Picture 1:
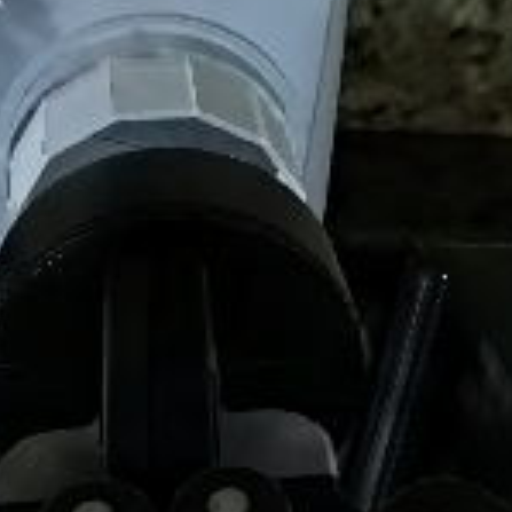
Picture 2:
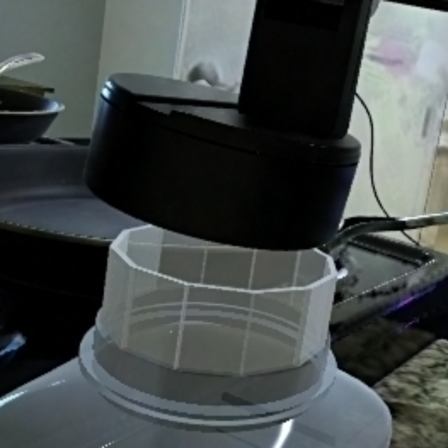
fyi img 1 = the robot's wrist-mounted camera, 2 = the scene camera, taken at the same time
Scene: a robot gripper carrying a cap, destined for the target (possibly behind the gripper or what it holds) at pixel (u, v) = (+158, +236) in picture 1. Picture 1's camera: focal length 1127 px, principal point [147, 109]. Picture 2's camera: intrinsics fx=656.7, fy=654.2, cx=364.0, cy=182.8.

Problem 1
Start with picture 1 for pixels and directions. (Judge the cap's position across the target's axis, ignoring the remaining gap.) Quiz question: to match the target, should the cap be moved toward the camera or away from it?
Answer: Toward it
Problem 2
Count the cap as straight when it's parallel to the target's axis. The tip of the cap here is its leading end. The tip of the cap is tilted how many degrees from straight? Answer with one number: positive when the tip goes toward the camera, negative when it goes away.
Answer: -6.7°
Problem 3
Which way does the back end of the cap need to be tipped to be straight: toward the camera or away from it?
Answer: The back end needs to be tipped away from the camera.
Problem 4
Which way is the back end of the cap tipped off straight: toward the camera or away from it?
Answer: The back end is tipped toward the camera.
